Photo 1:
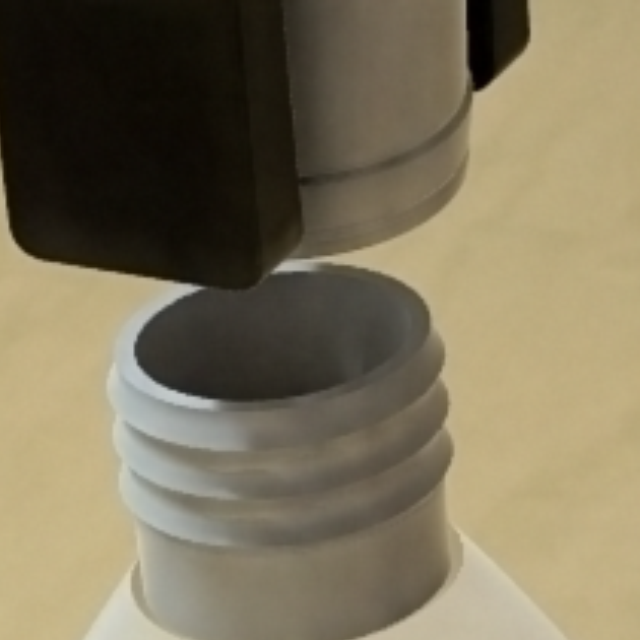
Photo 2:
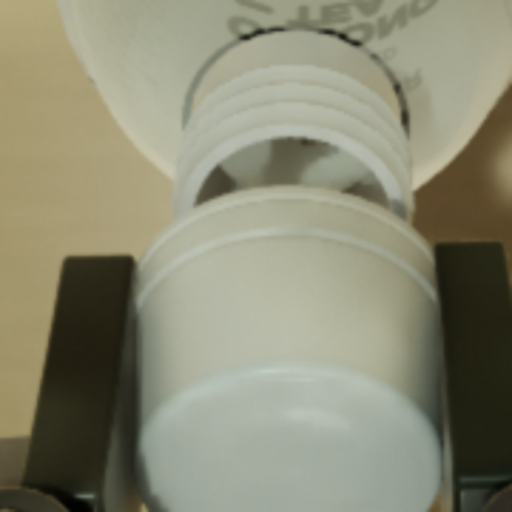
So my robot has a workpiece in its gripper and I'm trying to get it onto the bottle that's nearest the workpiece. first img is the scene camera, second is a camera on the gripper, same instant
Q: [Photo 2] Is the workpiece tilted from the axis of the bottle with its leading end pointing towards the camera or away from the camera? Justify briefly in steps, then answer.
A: If it were straight, the workpiece would be seen about 36° from end-on
It's seen about 44° from end-on
Its back end leans 44 - 36 = 8° away from the camera, so its leading end points towards the camera
So: towards
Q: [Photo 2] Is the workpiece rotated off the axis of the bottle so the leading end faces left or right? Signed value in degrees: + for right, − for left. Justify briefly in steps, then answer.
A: Leading end at (289, 304)
20 mm back along its center line: (288, 451)
If it were straight, that would be at (285, 429)
The difference has a component of 3.9 px right
At about 10.62 px/mm, that's 3.9 / 10.62 = 0.4 mm
Its back end leans asin(0.4 / 20) = 1° that way, so its leading end points left
So: -1
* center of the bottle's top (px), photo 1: (271, 334)
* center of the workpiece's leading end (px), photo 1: (253, 156)
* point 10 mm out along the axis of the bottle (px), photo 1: (259, 218)
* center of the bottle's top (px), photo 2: (292, 222)
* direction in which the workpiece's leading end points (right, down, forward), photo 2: [-0.03, -0.68, 0.74]
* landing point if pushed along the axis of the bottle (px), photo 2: (292, 223)
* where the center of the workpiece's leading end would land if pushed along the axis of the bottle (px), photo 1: (272, 335)
